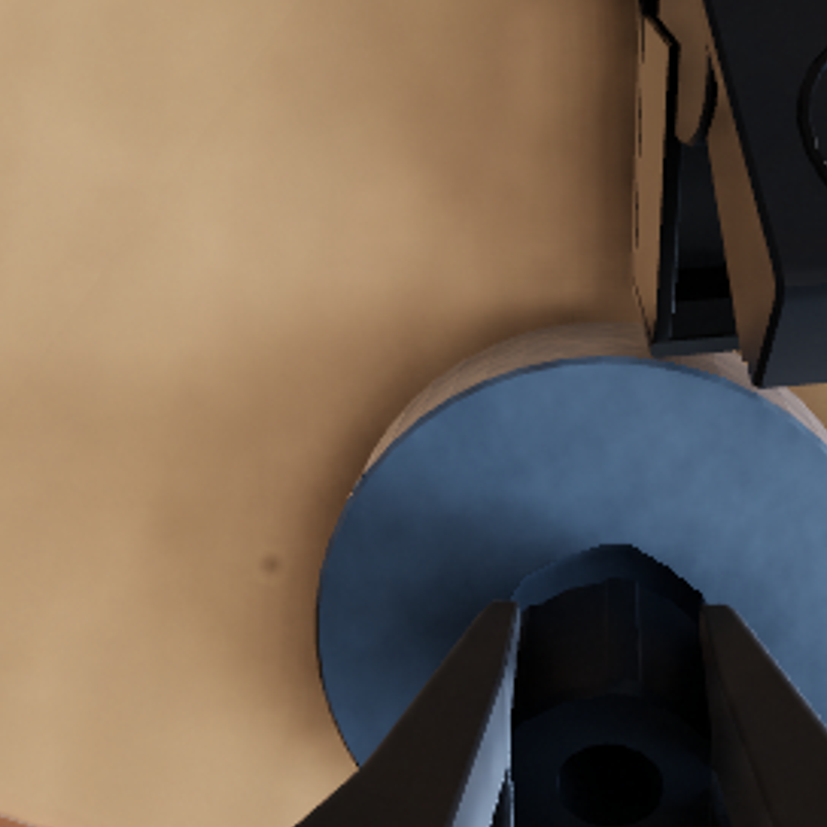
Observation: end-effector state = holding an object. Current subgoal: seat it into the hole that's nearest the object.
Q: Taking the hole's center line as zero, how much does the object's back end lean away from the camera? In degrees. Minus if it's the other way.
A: 10

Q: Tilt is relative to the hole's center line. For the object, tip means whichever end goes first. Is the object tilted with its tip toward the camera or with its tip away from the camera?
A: It's tilted 10° with its tip toward the camera.

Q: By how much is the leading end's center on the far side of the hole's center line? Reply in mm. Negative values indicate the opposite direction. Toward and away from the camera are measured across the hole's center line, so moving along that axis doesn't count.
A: -1.9

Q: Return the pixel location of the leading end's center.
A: (609, 662)

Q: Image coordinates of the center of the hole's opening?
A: (607, 644)

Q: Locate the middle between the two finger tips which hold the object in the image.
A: (609, 651)

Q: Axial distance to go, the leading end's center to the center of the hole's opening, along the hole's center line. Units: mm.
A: 6.7 mm

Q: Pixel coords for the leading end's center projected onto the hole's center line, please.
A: (608, 679)

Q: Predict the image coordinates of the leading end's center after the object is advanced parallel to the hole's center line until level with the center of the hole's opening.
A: (608, 628)

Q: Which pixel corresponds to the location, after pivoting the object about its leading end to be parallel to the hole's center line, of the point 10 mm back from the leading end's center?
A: (610, 720)
